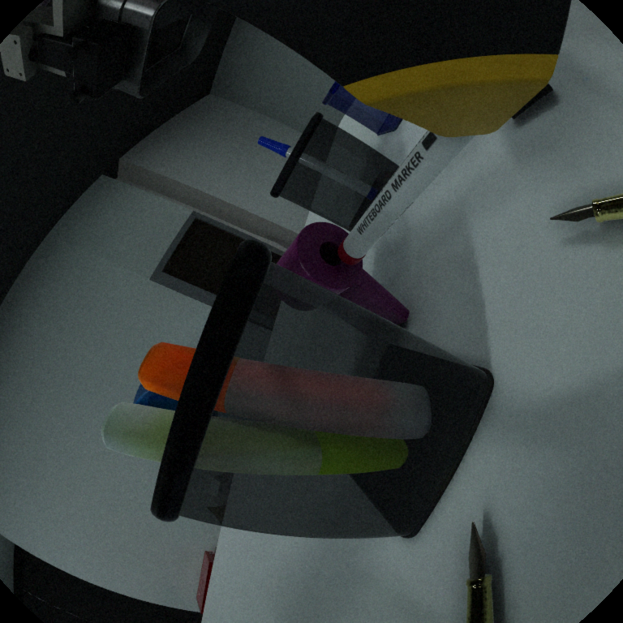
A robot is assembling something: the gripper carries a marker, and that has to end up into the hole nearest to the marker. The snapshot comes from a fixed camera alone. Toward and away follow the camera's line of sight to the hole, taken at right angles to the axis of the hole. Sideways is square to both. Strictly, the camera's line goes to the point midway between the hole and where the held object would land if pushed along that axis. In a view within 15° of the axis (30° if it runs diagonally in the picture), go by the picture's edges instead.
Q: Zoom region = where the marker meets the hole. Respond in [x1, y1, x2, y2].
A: [300, 190, 440, 330]
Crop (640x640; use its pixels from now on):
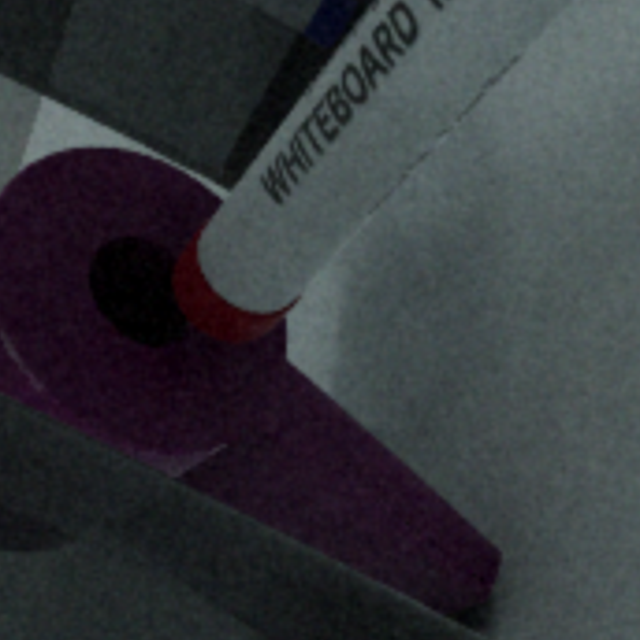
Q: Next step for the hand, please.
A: Tilt the marker's rear end 6 degrees down in the image and 8 degrees away from the camera, pivoting on its leading end. Move the marker 6.1 mm up in the image and 3.7 mm toward the camera. Then slide it straight in.
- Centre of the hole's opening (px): (145, 290)
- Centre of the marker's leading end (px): (226, 291)
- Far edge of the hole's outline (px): (180, 260)
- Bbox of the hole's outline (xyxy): [89, 236, 198, 346]
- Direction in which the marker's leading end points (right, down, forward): [-0.25, 0.26, 0.93]
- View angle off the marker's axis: 35 degrees
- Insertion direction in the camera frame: [-0.42, 0.28, 0.87]
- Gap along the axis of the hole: 6.0 mm
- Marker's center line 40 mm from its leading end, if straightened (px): (457, 102)
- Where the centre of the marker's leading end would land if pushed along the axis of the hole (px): (199, 314)
